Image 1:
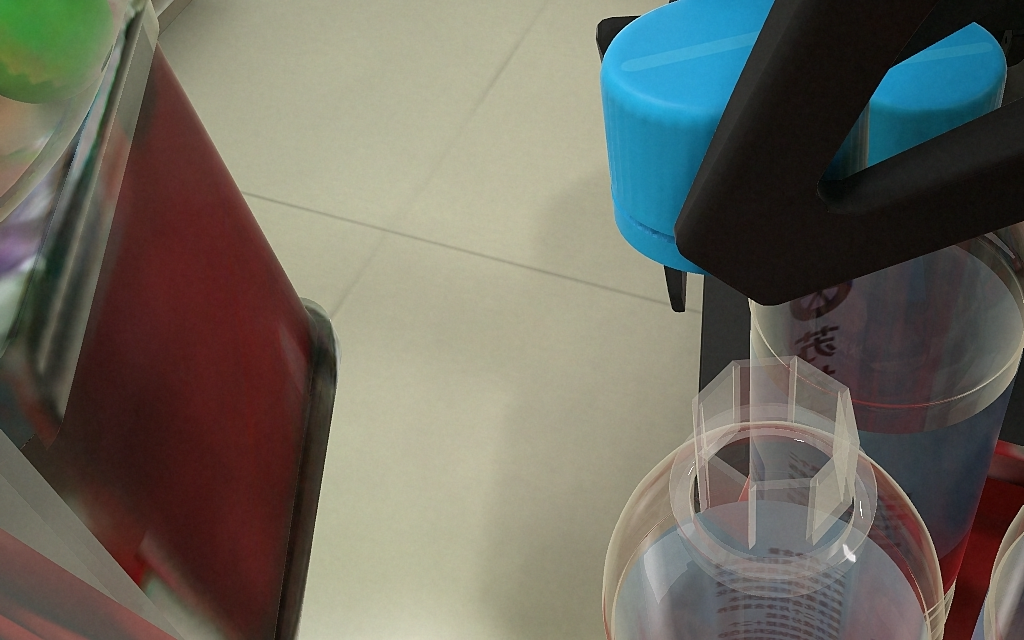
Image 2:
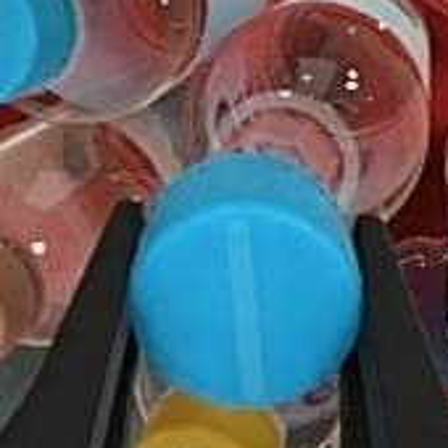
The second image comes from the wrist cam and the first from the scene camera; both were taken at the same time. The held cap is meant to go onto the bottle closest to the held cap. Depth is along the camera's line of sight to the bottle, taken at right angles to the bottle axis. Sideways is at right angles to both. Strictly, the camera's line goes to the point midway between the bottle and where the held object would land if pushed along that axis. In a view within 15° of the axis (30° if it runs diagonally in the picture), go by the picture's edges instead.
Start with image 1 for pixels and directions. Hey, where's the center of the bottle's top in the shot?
(773, 420)
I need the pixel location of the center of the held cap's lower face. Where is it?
(737, 198)
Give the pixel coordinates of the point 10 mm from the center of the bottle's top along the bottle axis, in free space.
(774, 379)
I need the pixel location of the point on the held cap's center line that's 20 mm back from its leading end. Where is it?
(731, 47)
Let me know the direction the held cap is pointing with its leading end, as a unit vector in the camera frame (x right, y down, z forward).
[0.15, 0.76, 0.63]
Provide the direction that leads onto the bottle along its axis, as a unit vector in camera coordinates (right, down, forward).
[0.15, 0.62, 0.77]
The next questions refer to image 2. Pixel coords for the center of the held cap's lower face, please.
(246, 252)
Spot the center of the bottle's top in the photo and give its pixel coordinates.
(266, 193)
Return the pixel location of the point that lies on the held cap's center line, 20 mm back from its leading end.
(245, 312)
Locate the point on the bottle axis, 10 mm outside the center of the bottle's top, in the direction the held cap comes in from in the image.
(257, 209)
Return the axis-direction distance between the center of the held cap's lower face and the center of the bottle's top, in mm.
42 mm
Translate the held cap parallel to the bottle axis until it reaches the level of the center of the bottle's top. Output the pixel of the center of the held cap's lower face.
(289, 174)
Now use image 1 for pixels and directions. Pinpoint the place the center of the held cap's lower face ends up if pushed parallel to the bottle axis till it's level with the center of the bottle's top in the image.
(739, 401)
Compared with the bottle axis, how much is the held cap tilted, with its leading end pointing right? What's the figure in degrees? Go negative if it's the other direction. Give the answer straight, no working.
2
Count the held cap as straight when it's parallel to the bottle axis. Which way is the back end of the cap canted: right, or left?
It's canted left.
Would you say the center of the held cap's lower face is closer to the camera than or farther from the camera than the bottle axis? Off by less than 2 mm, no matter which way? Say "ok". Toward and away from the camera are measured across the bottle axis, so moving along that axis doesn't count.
farther
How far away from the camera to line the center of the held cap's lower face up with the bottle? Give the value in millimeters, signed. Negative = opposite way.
-3
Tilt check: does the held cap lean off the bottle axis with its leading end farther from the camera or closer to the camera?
closer
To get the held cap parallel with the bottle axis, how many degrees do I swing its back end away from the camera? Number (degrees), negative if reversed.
-11
